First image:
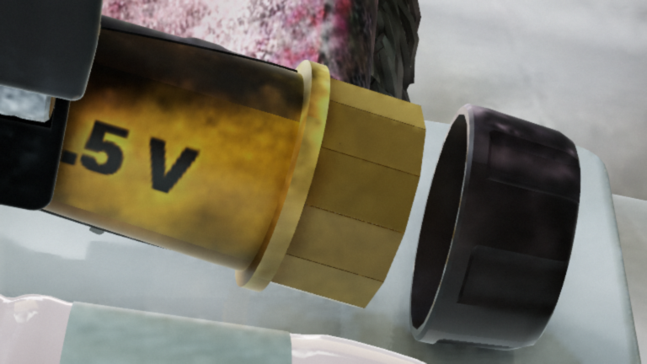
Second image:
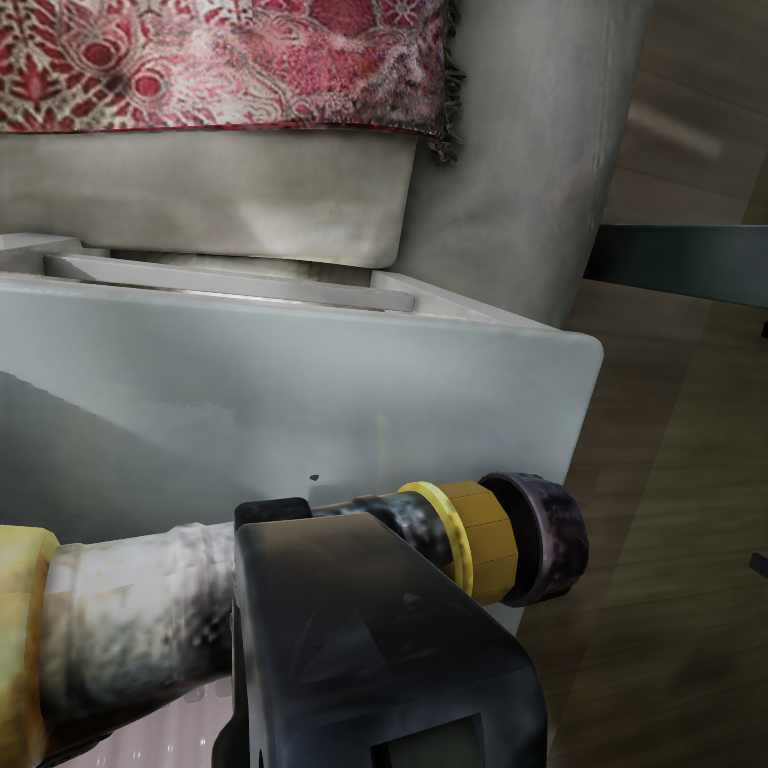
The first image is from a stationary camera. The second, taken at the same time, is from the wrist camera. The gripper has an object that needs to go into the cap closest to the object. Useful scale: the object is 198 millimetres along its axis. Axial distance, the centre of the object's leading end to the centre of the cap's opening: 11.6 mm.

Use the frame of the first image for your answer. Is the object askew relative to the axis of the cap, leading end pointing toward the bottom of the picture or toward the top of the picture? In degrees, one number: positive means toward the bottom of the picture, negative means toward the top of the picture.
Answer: 4
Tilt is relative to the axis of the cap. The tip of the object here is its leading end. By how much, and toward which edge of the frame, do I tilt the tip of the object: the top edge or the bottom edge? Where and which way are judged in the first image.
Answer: 4° toward the top edge
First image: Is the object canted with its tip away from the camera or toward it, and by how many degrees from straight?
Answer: Tip away from the camera, 6°
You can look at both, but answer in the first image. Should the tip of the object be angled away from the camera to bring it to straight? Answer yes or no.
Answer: no
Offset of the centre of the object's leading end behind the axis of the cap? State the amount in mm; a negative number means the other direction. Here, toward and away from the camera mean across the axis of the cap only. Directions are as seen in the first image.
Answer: -0.1
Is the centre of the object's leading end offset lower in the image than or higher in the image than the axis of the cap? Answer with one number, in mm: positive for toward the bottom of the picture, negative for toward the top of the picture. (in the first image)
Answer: -0.6
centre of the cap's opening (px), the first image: [438, 221]
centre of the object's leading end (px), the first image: [386, 207]
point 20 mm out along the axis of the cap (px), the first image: [347, 201]
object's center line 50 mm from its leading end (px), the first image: [162, 140]
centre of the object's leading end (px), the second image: [475, 539]
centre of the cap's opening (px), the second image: [499, 536]
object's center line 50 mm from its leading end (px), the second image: [360, 565]
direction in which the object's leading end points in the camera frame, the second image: [0.88, -0.02, 0.47]
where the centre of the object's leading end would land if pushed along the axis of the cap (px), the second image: [500, 537]
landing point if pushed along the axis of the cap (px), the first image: [439, 218]
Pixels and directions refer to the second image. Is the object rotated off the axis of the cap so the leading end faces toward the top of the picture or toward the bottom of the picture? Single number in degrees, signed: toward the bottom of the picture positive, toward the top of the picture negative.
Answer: -6
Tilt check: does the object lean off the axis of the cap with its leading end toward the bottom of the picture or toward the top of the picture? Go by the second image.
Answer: up
